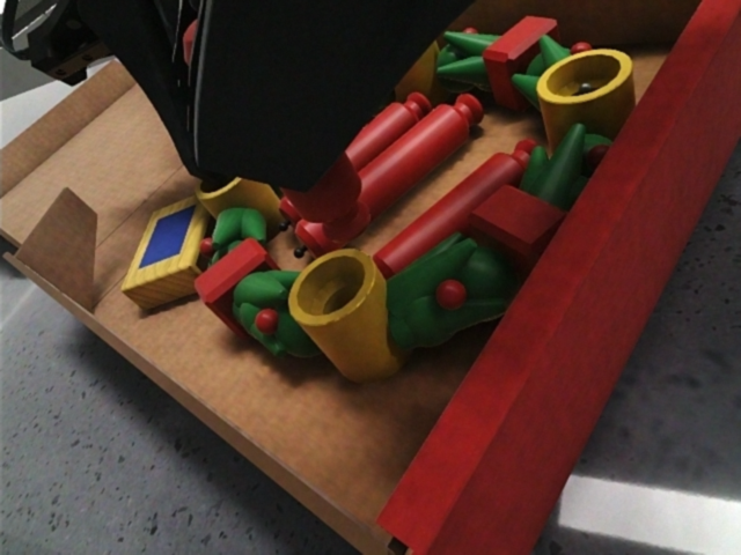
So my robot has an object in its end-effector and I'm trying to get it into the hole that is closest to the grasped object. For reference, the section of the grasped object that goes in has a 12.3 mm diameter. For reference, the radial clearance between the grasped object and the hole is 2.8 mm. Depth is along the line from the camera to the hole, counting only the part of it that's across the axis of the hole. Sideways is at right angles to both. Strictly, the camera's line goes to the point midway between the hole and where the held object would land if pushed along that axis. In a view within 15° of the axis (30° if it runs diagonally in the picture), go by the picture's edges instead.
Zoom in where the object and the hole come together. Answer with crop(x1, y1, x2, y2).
crop(230, 170, 450, 390)
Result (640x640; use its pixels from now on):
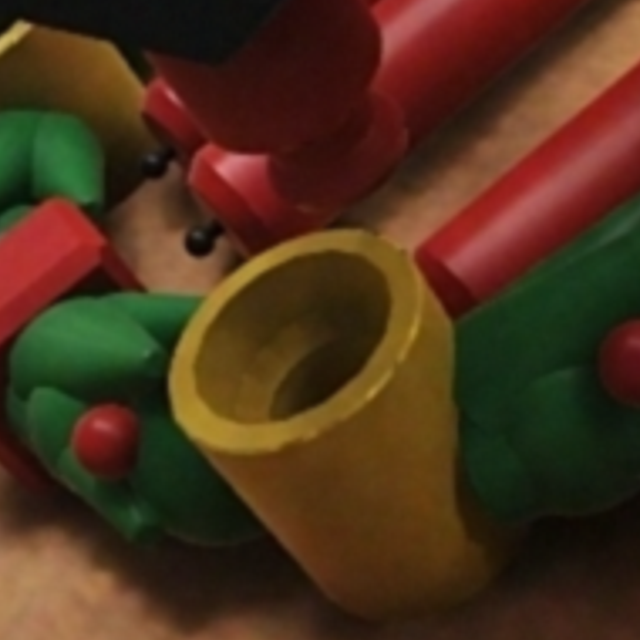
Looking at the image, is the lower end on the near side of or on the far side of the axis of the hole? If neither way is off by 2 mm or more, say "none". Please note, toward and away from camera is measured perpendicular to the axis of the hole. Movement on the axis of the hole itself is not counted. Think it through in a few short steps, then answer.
Lower end at (345, 162), hole at (290, 334)
Gap along the axis ≈ 9.2 mm
Pushed straight in, it lands at (392, 236)
Its miss has a component of 23.4 px to the far side
Scale that way ≈ 7.48 px/mm
Offset = 23.4 / 7.48 = 3.1 mm
=> far side
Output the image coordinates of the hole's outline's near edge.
(329, 399)
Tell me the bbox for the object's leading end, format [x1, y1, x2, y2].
[280, 107, 413, 220]
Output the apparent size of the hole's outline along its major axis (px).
222
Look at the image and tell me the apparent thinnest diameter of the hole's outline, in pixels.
141
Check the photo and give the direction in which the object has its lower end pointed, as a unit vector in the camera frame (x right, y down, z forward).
[0.40, 0.59, 0.70]
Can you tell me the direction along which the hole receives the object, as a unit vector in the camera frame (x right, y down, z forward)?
[0.41, 0.63, 0.66]
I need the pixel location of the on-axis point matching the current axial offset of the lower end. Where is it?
(237, 263)
